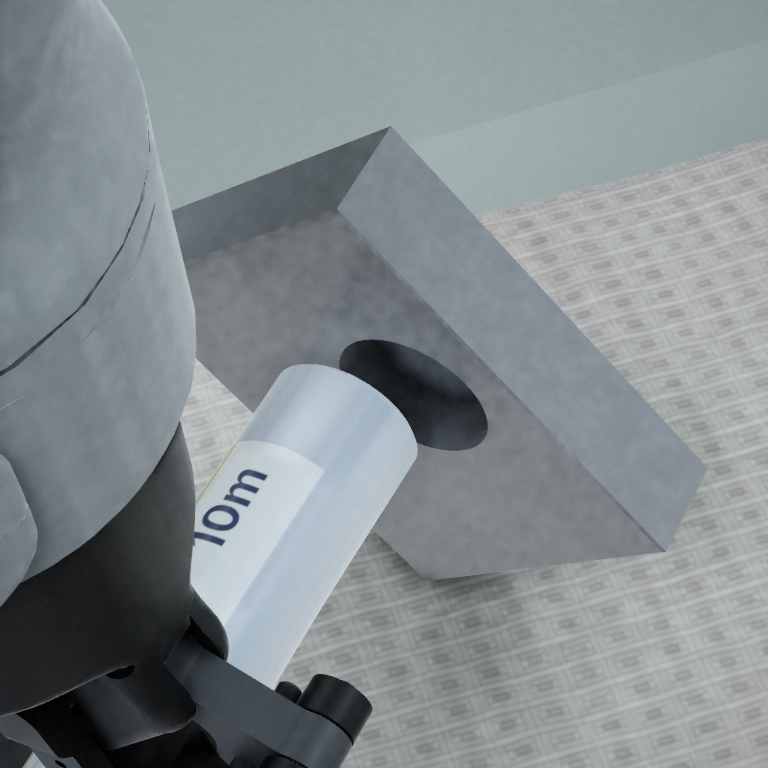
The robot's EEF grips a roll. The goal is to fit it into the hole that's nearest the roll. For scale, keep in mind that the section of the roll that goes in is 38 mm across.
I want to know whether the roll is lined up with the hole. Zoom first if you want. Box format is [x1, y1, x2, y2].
[230, 320, 610, 700]
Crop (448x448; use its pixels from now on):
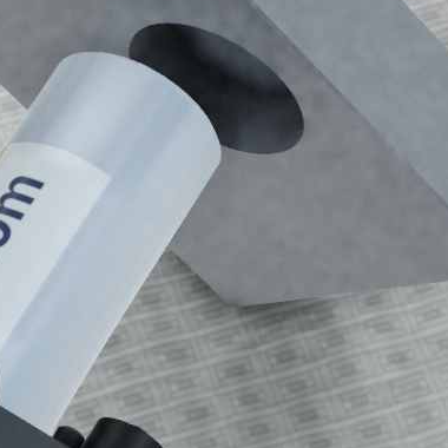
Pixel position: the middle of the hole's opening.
(215, 89)
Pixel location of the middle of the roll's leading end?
(140, 110)
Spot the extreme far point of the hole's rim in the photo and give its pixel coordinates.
(190, 130)
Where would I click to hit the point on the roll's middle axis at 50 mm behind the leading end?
(17, 304)
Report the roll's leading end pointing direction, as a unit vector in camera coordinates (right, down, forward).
[0.47, -0.74, 0.49]
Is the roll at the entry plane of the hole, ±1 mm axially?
No
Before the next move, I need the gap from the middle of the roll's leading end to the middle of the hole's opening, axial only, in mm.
8 mm
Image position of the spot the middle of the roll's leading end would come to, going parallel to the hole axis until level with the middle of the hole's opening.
(158, 81)
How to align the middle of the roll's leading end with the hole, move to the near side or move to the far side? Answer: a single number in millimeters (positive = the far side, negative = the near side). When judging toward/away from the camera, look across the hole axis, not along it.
-9
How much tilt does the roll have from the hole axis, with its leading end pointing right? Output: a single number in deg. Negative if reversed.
1
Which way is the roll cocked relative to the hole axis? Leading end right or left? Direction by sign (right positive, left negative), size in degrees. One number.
1
